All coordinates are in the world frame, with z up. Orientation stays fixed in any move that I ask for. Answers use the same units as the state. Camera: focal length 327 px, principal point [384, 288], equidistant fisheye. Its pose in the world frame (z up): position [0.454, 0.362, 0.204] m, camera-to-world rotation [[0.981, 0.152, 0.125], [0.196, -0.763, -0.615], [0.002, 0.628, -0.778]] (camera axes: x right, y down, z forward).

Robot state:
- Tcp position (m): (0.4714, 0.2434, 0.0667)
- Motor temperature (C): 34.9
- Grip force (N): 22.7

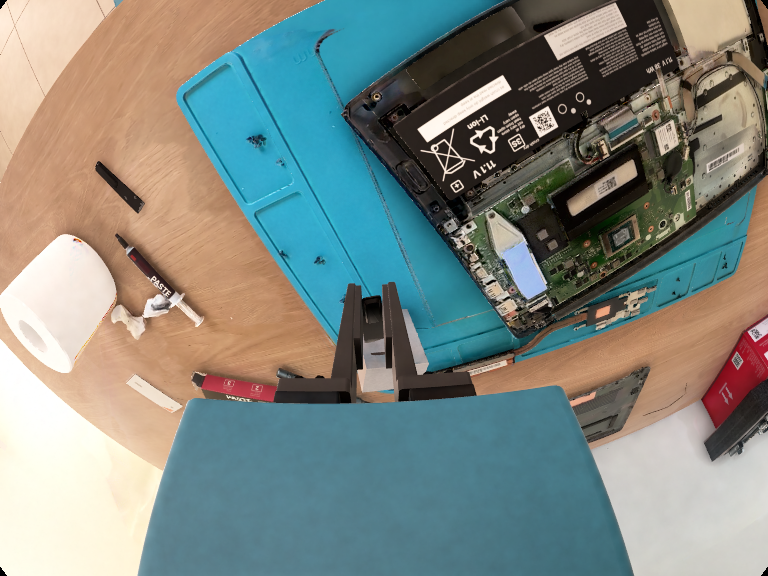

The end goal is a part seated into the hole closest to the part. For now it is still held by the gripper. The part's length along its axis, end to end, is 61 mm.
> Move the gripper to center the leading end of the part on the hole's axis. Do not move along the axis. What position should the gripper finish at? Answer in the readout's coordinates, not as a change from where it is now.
(0.4780, 0.2437, 0.0661)
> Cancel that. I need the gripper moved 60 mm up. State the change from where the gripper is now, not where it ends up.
(0.0000, 0.0000, 0.0600)
